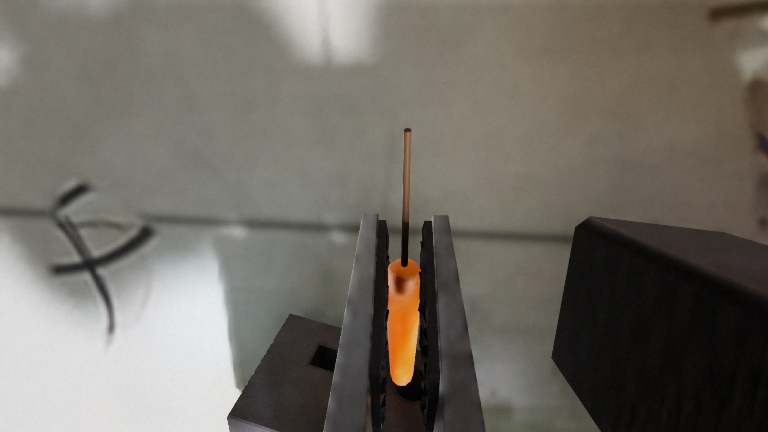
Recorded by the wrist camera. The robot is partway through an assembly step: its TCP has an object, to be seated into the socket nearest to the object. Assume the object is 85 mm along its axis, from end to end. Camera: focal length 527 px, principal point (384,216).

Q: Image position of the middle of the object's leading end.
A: (401,379)

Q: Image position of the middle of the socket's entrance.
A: (413,384)

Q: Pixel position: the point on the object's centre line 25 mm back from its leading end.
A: (402,322)

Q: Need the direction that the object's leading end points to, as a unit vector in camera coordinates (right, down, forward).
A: [0.00, 0.82, 0.57]

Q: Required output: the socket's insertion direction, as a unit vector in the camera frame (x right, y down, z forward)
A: [-0.07, 0.80, 0.60]

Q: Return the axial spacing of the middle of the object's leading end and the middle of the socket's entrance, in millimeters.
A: 2.5

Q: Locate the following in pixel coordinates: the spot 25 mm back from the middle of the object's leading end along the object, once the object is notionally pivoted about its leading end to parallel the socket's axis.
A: (409,325)

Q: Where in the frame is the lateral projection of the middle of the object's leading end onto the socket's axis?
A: (414,379)

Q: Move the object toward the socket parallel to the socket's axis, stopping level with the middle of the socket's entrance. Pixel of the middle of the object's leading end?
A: (400,384)

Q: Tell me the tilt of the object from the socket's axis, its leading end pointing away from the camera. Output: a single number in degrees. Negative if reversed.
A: -1.5

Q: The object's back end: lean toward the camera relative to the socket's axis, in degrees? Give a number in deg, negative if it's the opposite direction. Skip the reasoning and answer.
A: -1.5

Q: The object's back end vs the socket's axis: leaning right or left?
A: Left

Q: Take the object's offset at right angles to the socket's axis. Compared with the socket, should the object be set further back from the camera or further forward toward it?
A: Further back

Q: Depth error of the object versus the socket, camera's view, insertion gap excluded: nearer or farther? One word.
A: nearer
